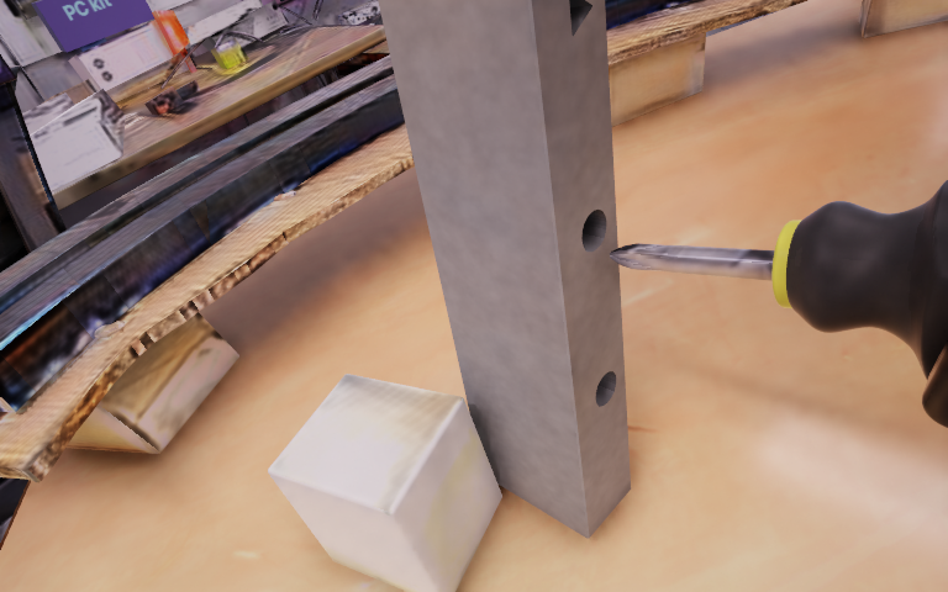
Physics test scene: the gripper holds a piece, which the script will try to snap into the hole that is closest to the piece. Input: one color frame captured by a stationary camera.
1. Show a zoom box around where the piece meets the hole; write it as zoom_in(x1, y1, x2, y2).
zoom_in(540, 150, 780, 390)
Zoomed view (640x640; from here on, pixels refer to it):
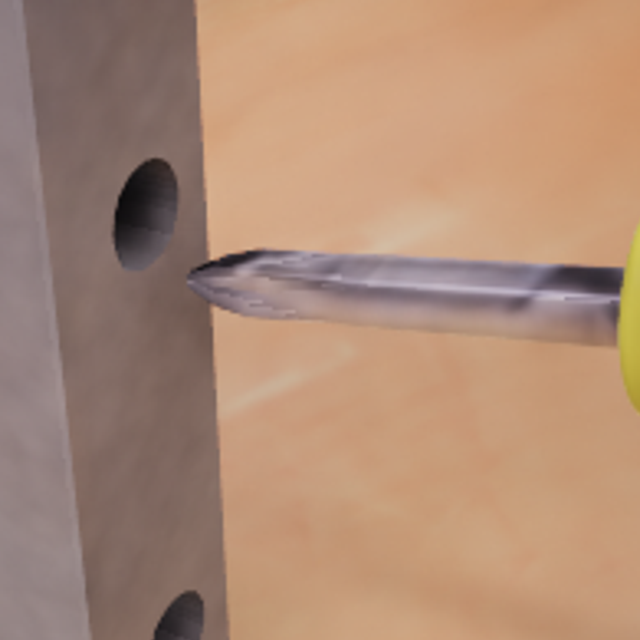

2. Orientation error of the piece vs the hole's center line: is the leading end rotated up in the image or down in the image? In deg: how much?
down, 8 degrees

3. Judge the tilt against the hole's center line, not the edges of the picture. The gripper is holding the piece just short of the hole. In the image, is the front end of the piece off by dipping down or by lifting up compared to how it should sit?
down

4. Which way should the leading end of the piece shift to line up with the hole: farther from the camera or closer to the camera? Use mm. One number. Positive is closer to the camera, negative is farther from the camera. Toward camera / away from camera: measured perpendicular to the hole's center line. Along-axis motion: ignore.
1.4

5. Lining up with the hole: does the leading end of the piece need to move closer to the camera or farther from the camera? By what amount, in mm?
closer, 1.4 mm

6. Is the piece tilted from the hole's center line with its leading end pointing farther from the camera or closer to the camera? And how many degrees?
0 degrees
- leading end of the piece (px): (190, 278)
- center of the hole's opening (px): (146, 216)
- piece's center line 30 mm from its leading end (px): (548, 304)
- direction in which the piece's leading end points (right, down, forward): [-0.73, -0.11, 0.67]
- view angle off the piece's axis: 59 degrees
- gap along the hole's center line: 4.9 mm
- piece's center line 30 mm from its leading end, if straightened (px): (537, 363)
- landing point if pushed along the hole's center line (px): (142, 266)
